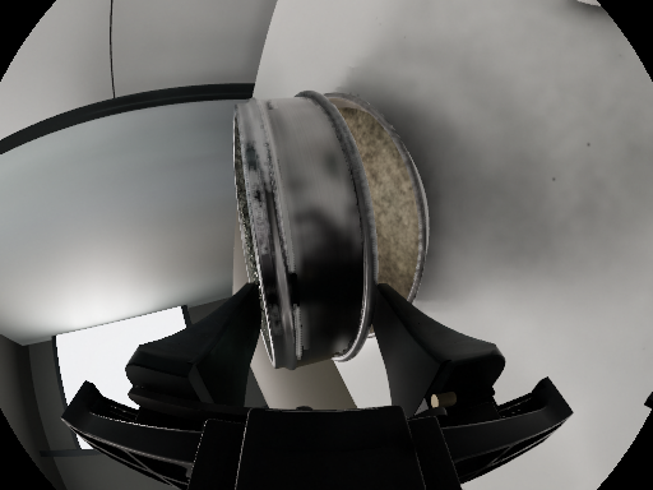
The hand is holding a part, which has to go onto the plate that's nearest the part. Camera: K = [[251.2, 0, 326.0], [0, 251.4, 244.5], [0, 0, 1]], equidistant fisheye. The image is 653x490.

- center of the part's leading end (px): (306, 228)
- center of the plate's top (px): (321, 220)
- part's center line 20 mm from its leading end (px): (282, 232)
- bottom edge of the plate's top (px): (343, 334)
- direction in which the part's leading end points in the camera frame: [0.92, -0.16, 0.35]
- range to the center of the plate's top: 21.9 cm
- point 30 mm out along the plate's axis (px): (290, 226)
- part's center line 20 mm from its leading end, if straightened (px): (283, 233)

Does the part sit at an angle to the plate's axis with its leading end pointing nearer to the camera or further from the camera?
nearer

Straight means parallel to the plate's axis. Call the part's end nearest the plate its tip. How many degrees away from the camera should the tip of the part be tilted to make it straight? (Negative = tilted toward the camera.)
10°

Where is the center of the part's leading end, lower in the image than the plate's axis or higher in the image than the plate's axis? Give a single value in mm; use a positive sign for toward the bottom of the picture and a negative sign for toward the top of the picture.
4.2

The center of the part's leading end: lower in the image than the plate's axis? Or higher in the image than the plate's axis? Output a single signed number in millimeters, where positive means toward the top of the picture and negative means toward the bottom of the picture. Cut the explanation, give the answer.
-4.2

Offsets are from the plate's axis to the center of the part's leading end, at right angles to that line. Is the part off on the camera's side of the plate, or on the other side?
the camera's side

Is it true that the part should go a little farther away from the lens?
Yes

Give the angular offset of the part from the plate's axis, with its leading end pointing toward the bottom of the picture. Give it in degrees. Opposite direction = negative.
3
